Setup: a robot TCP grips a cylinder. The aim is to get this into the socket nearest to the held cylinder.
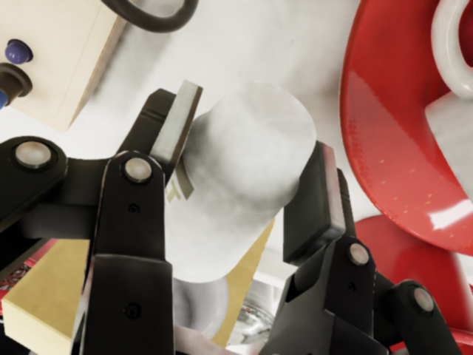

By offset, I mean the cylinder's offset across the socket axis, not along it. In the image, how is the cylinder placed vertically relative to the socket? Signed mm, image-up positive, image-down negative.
+12 mm

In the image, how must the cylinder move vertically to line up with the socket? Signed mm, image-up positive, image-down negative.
-12 mm

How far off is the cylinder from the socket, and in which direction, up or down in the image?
12 mm up

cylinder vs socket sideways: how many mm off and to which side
4 mm, left

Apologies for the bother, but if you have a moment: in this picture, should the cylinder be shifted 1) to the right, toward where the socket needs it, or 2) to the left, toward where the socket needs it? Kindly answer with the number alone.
1
